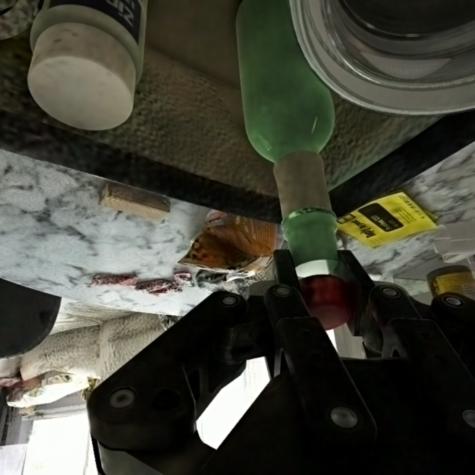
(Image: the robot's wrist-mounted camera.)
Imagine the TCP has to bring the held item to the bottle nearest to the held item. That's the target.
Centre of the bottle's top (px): (316, 269)
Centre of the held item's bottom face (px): (316, 290)
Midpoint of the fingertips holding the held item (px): (309, 267)
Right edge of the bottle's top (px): (341, 265)
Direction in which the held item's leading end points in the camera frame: [-0.01, -0.76, 0.65]
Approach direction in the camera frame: [-0.07, -0.89, 0.44]
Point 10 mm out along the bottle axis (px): (320, 290)

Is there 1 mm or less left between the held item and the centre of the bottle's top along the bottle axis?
No
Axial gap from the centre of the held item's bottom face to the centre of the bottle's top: 1.24 cm
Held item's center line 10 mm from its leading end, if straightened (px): (320, 313)
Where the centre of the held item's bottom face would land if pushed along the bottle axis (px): (312, 262)

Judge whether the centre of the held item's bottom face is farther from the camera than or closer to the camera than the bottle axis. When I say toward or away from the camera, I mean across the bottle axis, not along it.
Closer

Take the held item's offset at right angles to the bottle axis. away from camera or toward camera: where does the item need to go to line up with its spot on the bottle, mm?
away from camera, 8.8 mm

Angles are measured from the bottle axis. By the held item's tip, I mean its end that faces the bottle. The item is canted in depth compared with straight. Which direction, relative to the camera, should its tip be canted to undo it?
Toward the camera

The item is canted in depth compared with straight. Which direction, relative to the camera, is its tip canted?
Away from the camera

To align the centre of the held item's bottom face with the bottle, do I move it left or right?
Right
